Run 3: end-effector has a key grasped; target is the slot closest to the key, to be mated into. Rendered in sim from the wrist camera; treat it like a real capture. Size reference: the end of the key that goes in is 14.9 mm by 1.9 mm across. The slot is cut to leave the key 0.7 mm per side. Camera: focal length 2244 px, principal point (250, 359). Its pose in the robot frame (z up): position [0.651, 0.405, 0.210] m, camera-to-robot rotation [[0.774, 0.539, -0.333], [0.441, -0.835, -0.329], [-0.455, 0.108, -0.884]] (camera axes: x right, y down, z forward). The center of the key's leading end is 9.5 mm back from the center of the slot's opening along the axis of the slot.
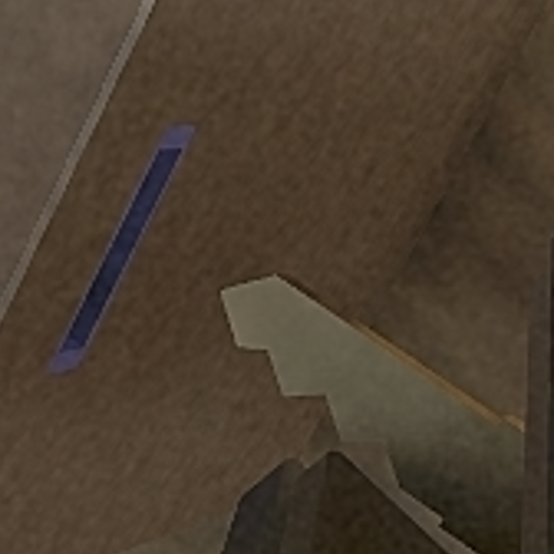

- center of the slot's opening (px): (120, 251)
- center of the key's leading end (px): (228, 287)
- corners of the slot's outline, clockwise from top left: (158, 149), (182, 148), (83, 347), (58, 352)
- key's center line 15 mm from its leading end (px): (404, 414)
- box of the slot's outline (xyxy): [58, 148, 182, 352]
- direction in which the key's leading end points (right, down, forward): [-0.75, -0.55, 0.37]
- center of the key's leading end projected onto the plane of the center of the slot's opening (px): (119, 213)
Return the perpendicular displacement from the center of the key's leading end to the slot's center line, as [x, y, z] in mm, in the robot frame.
[0.0, -3.2, -2.8]
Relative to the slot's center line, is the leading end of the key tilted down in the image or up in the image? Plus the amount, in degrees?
1° up
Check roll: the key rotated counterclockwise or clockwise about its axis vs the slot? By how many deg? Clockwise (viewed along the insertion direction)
3° clockwise
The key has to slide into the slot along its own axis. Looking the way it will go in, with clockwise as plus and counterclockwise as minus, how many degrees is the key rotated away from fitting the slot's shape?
+3°
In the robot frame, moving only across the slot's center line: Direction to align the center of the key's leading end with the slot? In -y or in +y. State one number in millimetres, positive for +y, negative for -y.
-3
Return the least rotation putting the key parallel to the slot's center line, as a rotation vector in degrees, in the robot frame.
[0, 2, 1]
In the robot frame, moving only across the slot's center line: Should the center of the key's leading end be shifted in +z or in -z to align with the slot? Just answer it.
-z
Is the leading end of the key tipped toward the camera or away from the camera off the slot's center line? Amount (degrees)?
2° away
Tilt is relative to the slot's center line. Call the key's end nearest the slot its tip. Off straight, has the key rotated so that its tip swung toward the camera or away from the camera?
Away from the camera
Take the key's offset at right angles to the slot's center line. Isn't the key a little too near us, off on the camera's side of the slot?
Yes
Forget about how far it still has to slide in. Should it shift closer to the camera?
No
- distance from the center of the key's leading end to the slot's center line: 4 mm
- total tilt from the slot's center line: 2°
